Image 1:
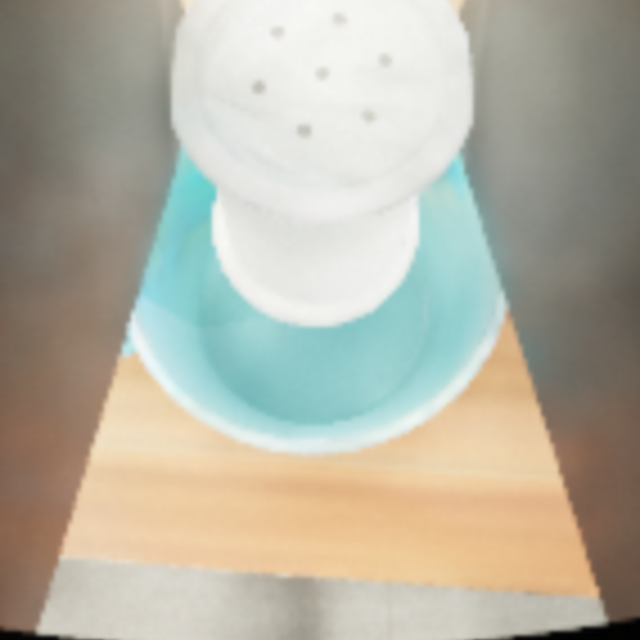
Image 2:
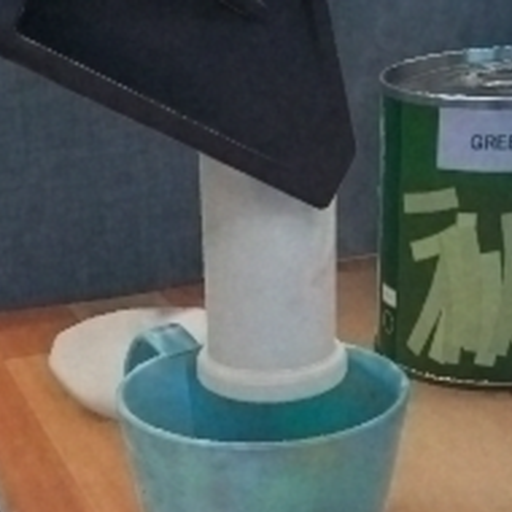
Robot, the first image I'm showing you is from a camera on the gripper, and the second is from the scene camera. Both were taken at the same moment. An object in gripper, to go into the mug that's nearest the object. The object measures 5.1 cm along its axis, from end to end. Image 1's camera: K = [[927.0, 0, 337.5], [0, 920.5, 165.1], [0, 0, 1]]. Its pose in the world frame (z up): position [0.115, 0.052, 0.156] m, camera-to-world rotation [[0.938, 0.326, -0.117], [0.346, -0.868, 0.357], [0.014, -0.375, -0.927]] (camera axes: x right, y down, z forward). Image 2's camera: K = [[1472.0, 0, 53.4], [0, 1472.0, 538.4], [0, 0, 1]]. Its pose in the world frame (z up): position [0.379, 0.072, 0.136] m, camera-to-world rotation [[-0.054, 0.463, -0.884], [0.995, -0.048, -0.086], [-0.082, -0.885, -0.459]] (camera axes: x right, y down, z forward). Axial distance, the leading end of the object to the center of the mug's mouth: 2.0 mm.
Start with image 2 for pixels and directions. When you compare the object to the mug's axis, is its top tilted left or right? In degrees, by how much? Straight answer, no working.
0 degrees
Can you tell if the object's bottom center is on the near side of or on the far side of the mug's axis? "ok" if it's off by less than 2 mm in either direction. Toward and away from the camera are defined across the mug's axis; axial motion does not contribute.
ok
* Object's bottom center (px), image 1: (315, 227)
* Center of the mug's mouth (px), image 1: (314, 247)
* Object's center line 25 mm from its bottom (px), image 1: (318, 167)
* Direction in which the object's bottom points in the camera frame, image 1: [-0.03, 0.36, 0.93]
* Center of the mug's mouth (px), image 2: (260, 385)
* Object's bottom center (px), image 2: (271, 374)
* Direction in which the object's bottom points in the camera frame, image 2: [0.09, 0.87, 0.48]
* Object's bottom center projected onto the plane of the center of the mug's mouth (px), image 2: (271, 384)
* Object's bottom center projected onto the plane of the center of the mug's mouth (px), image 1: (316, 232)
